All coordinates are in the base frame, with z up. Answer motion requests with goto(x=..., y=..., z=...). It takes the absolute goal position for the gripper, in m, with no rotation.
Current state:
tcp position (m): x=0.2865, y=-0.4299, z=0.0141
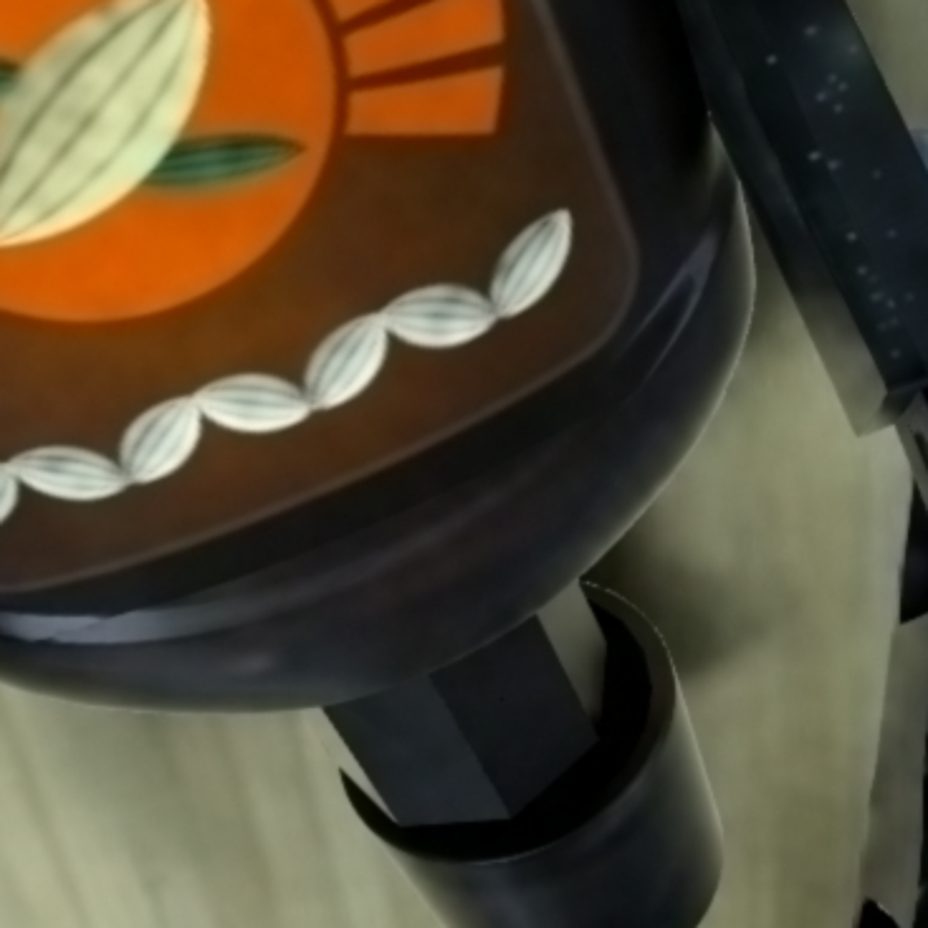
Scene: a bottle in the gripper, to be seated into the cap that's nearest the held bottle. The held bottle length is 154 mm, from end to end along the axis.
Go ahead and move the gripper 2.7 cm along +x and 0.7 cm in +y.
goto(x=0.3135, y=-0.4229, z=0.0141)
